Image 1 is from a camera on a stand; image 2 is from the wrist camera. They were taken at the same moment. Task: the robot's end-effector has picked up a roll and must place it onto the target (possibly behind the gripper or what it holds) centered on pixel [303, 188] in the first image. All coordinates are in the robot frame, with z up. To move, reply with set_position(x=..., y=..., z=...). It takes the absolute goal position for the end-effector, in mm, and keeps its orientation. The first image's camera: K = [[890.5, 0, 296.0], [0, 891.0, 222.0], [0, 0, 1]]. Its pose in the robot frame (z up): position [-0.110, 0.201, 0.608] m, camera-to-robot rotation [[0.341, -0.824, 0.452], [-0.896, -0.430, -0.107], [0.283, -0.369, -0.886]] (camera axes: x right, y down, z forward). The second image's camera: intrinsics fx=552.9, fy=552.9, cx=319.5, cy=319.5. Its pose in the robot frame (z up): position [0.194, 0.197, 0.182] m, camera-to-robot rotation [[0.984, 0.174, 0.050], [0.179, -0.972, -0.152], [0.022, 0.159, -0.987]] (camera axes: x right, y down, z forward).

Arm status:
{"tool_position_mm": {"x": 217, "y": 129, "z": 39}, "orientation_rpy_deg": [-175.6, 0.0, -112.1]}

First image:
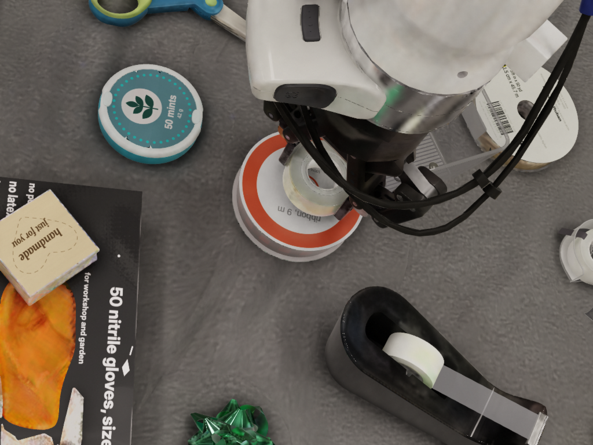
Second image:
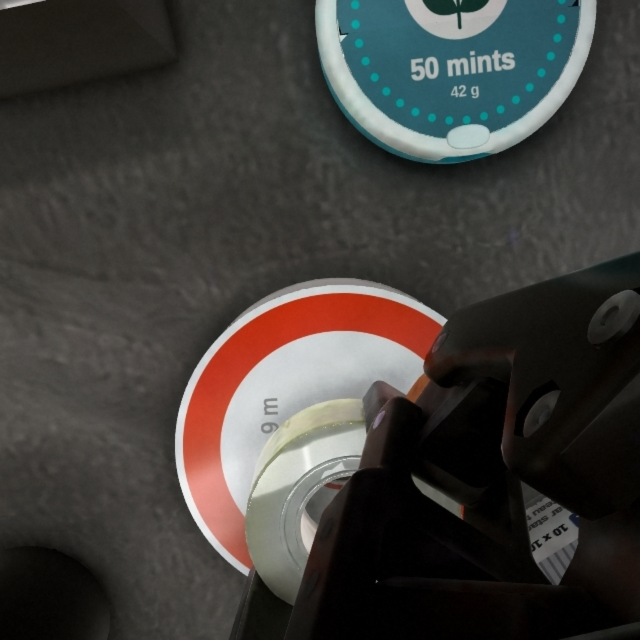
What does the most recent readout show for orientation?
[-175.6, 0.0, -112.1]
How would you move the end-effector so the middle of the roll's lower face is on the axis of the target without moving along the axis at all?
set_position(x=215, y=137, z=39)
